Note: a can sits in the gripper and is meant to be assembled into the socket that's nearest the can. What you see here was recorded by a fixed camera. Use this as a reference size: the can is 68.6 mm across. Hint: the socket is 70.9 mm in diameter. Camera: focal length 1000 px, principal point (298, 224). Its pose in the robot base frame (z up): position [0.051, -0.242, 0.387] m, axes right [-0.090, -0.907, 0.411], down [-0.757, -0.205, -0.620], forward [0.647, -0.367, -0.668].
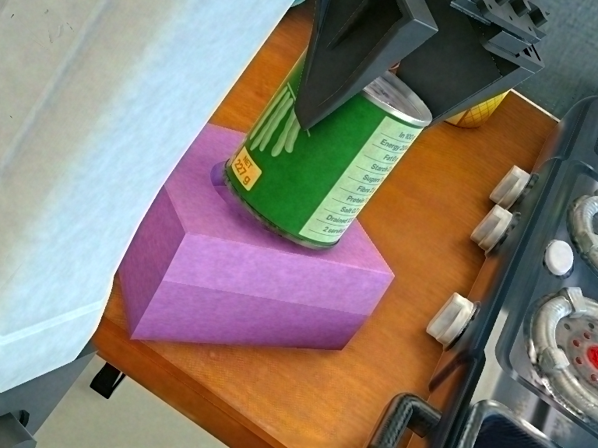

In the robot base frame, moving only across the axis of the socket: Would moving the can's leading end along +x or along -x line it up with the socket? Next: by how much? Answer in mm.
14 mm +x
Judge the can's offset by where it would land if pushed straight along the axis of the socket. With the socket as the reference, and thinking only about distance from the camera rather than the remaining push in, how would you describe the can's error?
Closer to the camera than the target
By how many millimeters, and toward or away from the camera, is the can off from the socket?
14 mm toward the camera.
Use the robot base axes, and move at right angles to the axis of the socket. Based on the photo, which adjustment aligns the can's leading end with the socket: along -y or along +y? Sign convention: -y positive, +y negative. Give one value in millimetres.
2
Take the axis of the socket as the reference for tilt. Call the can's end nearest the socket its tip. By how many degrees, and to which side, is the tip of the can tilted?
7° to the left
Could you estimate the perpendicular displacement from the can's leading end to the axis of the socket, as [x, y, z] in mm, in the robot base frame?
[13.7, -2.2, -4.4]
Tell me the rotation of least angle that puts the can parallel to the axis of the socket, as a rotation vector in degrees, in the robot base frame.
[-7, 0, 2]
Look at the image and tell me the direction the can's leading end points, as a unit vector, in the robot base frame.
[-0.29, 0.22, -0.93]
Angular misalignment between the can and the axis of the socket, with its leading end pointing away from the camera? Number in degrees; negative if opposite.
-3
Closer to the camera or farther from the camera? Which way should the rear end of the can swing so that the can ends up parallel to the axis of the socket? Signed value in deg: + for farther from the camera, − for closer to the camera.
-3
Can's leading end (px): (280, 204)
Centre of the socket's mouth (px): (273, 200)
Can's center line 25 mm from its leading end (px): (308, 165)
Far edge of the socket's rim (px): (286, 176)
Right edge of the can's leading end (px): (336, 244)
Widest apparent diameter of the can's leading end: 138 px
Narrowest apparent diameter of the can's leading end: 49 px
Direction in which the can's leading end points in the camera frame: [-0.56, 0.75, 0.36]
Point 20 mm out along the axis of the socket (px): (290, 168)
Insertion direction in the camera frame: [-0.44, 0.79, 0.41]
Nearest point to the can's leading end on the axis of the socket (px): (278, 191)
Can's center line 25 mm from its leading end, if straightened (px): (302, 163)
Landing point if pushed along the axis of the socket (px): (275, 213)
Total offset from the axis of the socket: 15 mm
